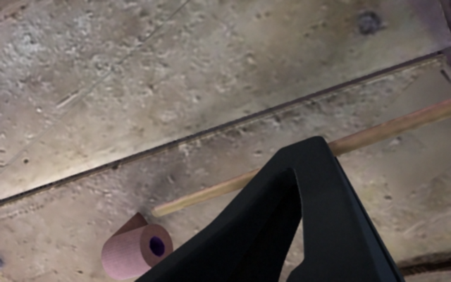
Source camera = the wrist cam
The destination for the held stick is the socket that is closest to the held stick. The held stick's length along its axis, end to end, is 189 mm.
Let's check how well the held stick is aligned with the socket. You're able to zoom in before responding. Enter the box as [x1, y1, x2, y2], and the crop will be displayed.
[100, 122, 260, 282]
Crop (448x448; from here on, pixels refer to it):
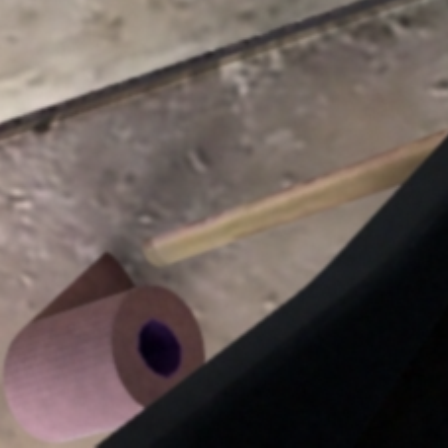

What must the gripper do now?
Shift the held stick 11.9 mm toward the bottom of the picture and 2.6 mm nearer to the camera. Then push it straight in.
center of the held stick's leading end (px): (153, 252)
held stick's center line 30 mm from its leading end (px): (333, 189)
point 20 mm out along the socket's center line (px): (278, 314)
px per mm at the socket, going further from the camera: 5.7
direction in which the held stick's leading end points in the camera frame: [-0.78, 0.33, 0.53]
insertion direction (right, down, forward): [-0.78, 0.33, 0.53]
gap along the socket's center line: 1.1 mm
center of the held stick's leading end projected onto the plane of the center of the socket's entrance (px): (148, 254)
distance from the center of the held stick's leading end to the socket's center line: 12.2 mm
